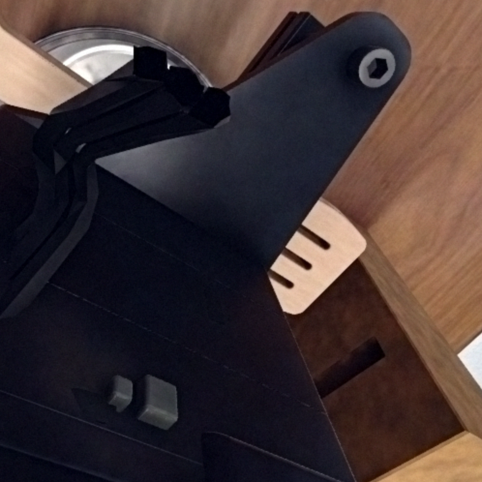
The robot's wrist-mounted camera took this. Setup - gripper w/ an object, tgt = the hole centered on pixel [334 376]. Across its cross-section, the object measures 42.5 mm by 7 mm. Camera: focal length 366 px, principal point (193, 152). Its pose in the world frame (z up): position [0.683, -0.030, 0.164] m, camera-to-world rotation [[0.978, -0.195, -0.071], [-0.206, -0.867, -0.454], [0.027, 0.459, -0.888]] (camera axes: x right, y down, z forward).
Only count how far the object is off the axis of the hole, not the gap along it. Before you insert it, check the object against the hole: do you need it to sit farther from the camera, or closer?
Farther

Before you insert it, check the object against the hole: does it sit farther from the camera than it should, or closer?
Closer

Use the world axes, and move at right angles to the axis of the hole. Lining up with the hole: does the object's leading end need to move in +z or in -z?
+z

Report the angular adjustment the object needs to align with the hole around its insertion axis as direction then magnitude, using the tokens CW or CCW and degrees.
CW 7

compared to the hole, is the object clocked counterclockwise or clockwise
counterclockwise

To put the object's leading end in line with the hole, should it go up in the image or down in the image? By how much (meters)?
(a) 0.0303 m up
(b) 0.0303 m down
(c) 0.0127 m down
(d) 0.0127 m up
b

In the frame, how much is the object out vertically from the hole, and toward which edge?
30.3 mm, toward the top edge

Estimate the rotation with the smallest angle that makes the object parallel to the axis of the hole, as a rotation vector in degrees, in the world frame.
[1, 1, 0]

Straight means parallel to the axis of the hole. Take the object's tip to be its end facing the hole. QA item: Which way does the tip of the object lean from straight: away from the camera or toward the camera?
The tip leans 2° toward the camera.

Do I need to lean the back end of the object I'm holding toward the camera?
Yes.

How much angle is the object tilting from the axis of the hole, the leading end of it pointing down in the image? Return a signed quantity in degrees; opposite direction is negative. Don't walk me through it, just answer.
1

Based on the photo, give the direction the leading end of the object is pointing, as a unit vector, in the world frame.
[0.65, -0.76, 0.03]

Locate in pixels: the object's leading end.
(329, 276)

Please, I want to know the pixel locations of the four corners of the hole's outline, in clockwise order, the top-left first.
(290, 394), (374, 335), (385, 356), (296, 416)

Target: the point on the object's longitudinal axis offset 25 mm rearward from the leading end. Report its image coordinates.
(279, 243)

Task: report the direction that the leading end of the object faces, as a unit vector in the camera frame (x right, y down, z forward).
[0.79, 0.55, 0.27]

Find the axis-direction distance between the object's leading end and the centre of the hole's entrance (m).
0.0243 m

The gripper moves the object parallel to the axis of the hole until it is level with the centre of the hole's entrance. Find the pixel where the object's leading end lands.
(372, 304)

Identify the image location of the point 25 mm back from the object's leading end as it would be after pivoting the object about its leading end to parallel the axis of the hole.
(280, 244)
